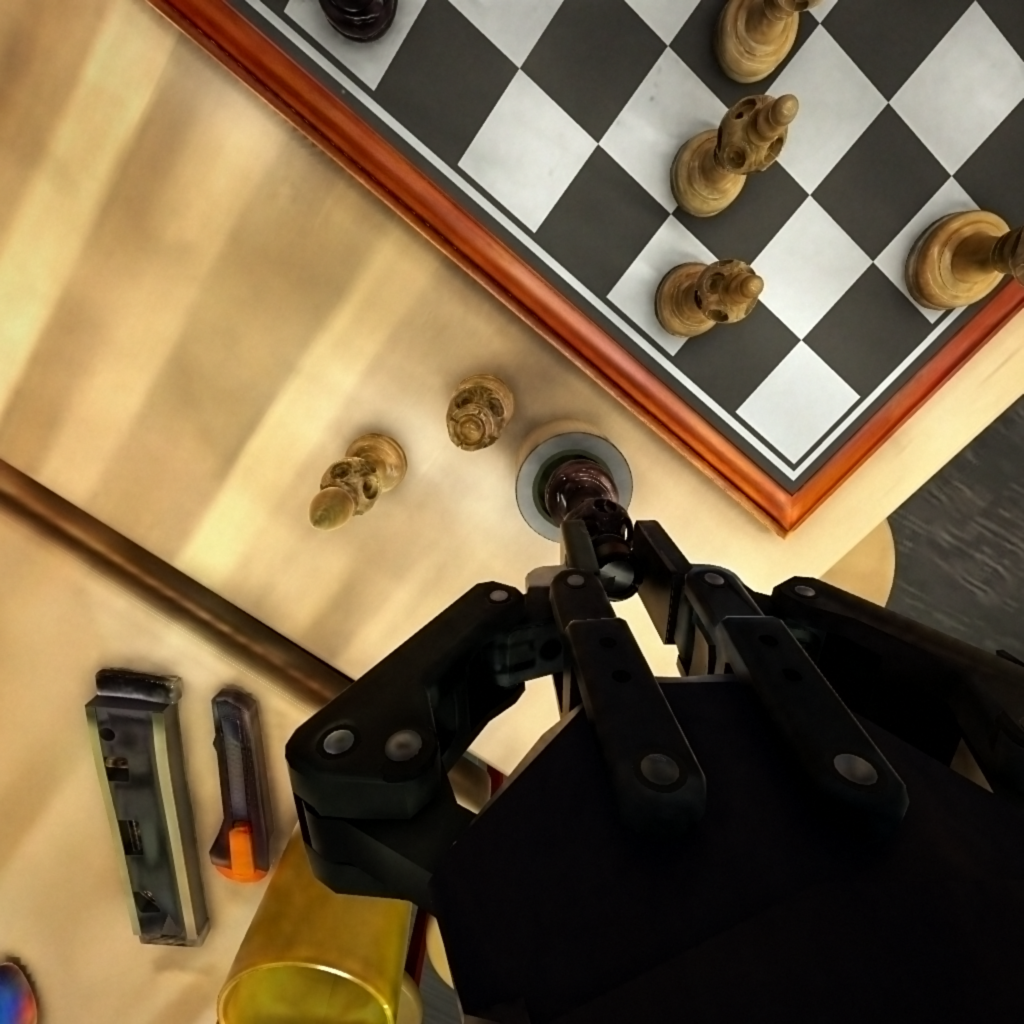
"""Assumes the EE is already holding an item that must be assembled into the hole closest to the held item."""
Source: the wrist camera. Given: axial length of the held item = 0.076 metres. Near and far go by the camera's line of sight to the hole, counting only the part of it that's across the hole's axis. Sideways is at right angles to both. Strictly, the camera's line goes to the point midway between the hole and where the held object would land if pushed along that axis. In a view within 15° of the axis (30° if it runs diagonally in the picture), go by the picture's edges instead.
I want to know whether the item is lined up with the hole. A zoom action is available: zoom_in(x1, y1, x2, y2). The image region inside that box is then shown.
zoom_in(480, 410, 670, 600)
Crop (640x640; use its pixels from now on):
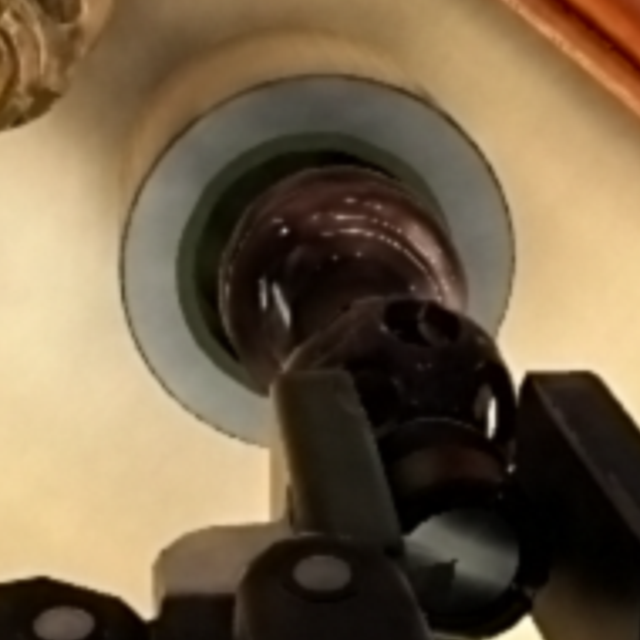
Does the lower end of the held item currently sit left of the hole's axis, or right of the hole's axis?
right
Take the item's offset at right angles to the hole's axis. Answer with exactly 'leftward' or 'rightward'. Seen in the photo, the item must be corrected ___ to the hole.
leftward
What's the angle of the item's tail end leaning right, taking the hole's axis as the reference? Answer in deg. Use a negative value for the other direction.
1
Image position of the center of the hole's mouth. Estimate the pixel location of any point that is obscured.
[317, 271]
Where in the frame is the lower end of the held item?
[337, 281]
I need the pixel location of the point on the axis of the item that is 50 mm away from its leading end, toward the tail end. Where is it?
[410, 431]
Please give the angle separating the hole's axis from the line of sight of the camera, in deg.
18°
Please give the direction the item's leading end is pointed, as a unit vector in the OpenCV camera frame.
[-0.02, -0.33, 0.94]
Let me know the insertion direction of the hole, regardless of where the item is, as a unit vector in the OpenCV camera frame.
[0.00, -0.33, 0.95]
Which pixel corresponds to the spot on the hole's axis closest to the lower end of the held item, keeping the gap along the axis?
[323, 285]
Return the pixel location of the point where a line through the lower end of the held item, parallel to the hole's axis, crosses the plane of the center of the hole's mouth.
[331, 267]
